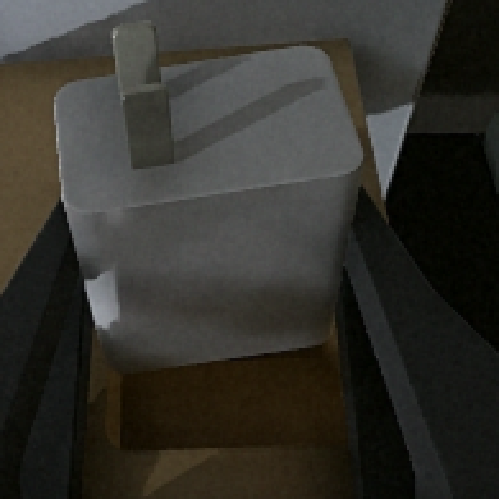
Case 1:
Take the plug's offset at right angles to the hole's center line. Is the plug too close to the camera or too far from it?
Too far
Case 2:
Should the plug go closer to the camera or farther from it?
Closer
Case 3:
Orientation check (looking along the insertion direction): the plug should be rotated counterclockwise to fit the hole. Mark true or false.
False
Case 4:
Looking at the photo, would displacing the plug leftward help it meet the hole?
No
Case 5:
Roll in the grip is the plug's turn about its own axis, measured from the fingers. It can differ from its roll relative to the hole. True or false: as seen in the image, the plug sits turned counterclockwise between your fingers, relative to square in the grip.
True
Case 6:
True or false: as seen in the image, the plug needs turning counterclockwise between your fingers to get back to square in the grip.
False
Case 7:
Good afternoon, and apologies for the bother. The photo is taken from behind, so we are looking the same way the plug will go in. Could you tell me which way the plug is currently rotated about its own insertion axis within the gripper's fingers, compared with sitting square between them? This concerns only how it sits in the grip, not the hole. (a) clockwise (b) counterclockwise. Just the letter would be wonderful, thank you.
b
